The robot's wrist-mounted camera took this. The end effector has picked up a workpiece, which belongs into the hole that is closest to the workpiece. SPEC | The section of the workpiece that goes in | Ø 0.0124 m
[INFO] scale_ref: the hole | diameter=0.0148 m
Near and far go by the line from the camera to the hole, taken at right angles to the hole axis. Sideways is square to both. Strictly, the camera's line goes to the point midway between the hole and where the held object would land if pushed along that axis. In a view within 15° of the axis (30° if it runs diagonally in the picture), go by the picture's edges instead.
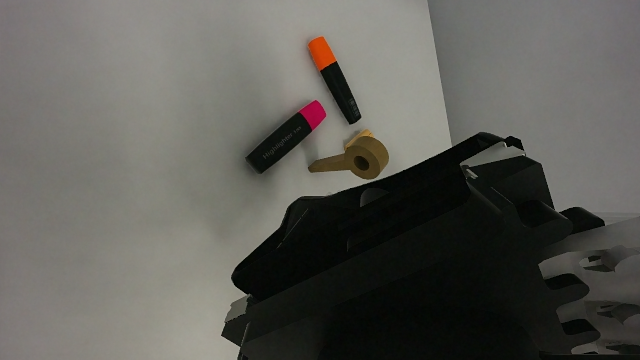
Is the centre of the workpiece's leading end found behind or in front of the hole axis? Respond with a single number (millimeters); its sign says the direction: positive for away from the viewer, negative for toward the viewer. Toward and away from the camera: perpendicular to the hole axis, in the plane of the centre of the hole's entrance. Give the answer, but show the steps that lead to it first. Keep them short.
Leading end at x=341, y=190, hole at x=361, y=163
Gap along the axis ≈ 34.5 mm
Pushed straight in, it lands at x=364, y=164
Its miss has a component of 1.3 px toward the viewer
Scale that way ≈ 0.82 px/mm
Offset = 1.3 / 0.82 = 1.6 mm
=> -1.6
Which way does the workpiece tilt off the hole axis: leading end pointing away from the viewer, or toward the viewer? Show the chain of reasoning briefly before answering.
If it were straight, the workpiece would be seen about 56° from end-on
It's seen about 73° from end-on
Its rear end leans 73 - 56 = 17° away from the viewer, so its leading end points toward the viewer
=> toward
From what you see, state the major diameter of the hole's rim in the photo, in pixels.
18 px
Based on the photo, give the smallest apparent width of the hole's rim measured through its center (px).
12 px
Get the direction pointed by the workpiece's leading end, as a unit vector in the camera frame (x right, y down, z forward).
[0.68, -0.69, 0.26]
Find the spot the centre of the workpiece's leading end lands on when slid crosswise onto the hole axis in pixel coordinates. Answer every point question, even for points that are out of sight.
x=338, y=189
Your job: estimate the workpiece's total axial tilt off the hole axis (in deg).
17 deg
